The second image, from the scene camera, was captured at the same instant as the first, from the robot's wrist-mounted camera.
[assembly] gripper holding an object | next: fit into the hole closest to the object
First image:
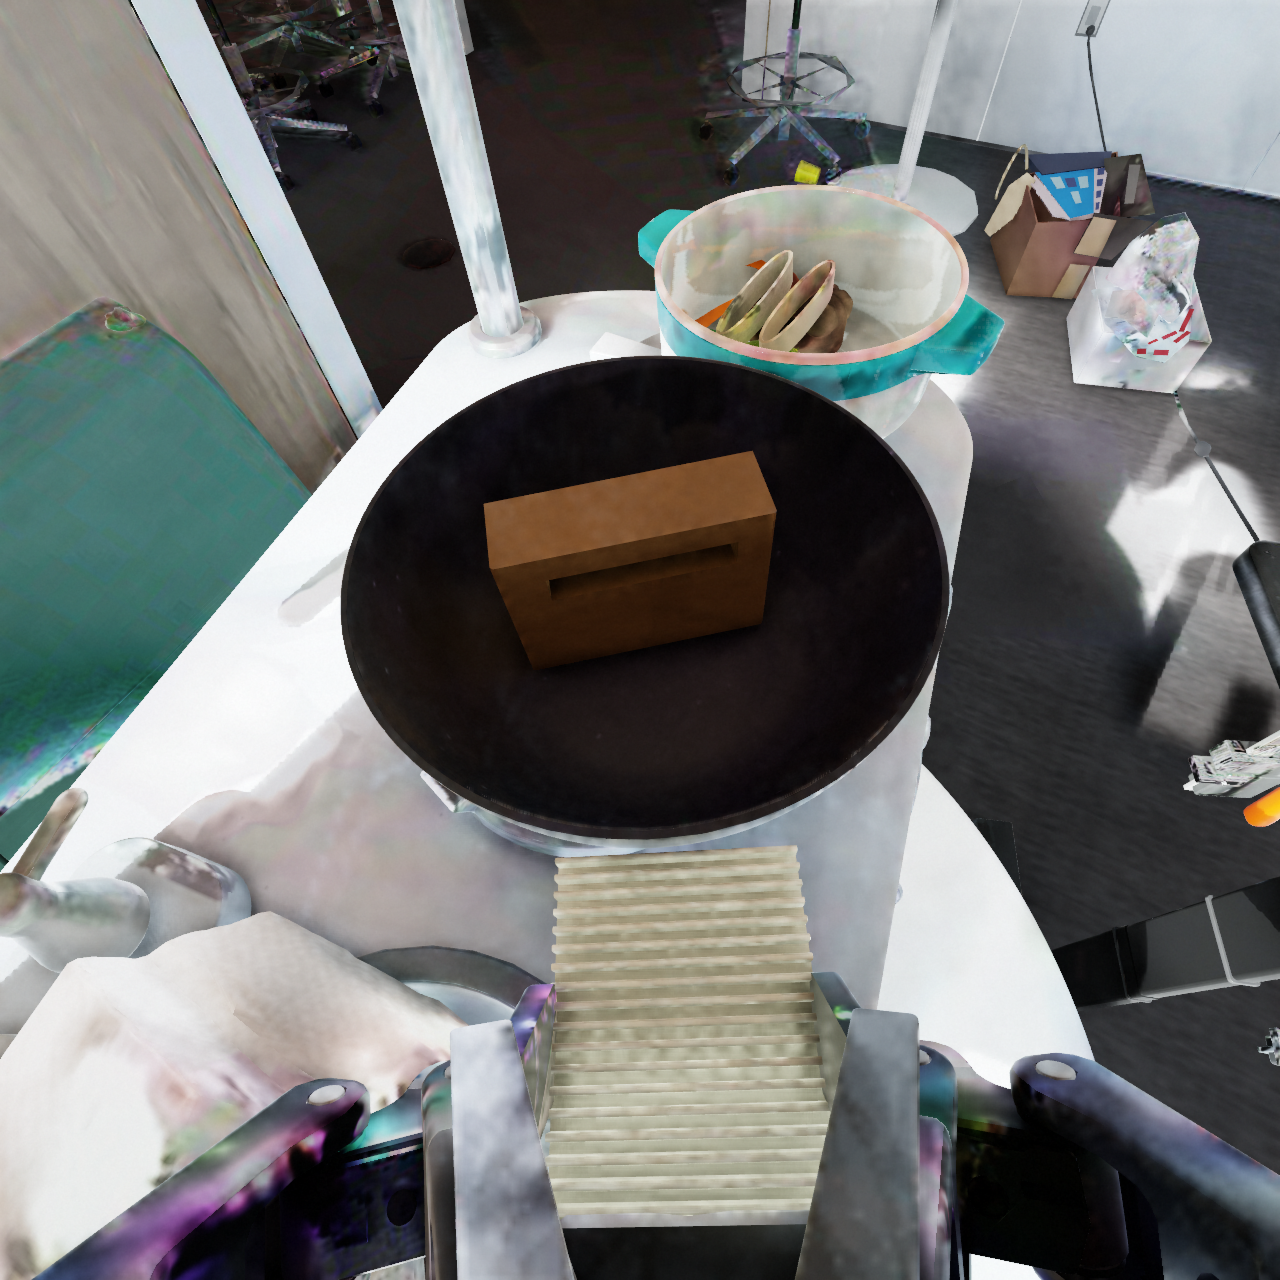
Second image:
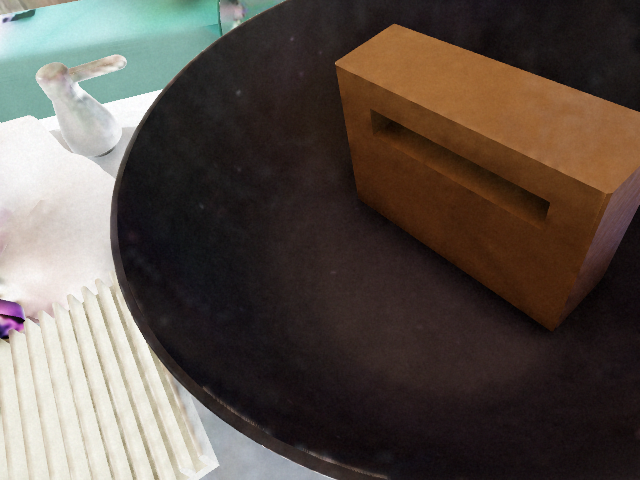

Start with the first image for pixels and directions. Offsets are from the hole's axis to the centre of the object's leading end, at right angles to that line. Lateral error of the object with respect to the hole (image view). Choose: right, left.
Left

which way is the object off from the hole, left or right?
left

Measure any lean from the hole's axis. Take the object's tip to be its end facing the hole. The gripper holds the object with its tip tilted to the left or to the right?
The tip is tilted to the right.
